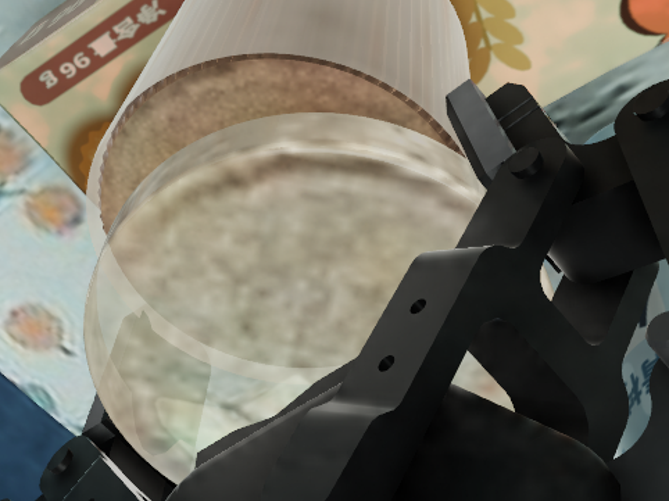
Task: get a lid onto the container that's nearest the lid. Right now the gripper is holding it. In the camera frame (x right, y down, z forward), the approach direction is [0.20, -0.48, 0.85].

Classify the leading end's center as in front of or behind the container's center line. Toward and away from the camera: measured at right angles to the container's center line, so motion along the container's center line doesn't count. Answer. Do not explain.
behind
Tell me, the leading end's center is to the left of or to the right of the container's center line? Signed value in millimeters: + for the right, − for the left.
9
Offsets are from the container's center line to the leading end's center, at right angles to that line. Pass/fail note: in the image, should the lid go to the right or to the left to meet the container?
To the left
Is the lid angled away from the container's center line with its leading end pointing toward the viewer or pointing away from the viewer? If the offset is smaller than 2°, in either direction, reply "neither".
away
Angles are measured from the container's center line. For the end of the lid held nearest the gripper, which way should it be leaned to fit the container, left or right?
left
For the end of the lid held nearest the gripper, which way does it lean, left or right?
right
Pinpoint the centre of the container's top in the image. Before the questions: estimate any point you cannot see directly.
[280, 227]
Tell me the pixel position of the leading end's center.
[315, 315]
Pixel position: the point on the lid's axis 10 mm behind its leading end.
[315, 350]
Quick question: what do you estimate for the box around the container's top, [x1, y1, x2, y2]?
[98, 56, 476, 369]
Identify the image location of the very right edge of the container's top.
[474, 266]
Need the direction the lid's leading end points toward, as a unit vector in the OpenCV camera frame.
[0.12, -0.41, 0.90]
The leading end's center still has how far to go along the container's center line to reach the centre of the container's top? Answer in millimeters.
17 mm
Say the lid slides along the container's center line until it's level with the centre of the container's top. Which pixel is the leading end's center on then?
[323, 259]
